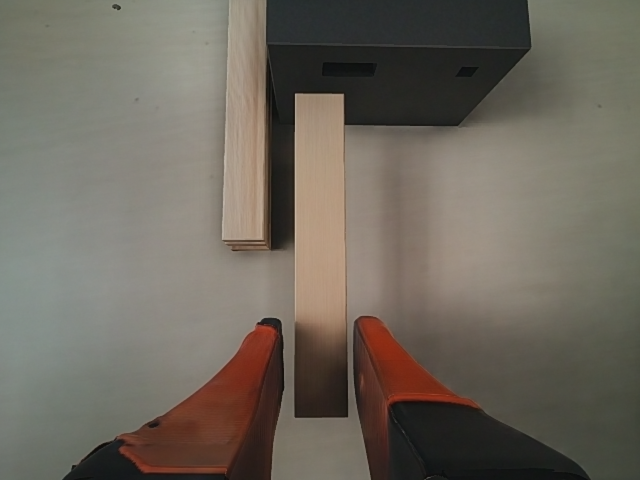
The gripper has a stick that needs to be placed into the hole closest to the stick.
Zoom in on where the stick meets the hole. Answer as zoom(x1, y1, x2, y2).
zoom(220, 0, 490, 270)
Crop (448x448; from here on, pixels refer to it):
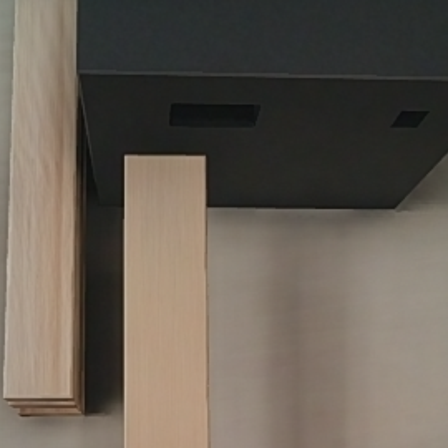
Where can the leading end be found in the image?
(165, 161)
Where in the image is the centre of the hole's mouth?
(213, 116)
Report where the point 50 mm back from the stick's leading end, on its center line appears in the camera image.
(166, 395)
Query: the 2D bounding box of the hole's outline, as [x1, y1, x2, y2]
[168, 103, 261, 128]
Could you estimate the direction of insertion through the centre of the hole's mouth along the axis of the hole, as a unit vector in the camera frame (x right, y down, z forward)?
[-0.01, -0.99, 0.13]
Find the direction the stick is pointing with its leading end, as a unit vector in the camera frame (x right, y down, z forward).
[0.00, -0.99, 0.11]
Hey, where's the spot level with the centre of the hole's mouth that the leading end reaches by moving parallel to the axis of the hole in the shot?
(164, 116)
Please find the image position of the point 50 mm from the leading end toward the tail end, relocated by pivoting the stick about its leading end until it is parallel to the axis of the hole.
(166, 394)
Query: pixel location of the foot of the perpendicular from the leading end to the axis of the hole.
(214, 161)
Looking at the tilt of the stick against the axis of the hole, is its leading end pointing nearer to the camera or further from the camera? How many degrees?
nearer, 1.2 deg
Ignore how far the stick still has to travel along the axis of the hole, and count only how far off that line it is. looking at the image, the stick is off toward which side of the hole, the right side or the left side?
the left side
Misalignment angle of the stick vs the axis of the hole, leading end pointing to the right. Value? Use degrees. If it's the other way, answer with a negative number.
+0.1
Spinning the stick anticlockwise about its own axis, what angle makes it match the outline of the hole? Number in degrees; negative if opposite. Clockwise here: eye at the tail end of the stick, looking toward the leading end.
-1.4
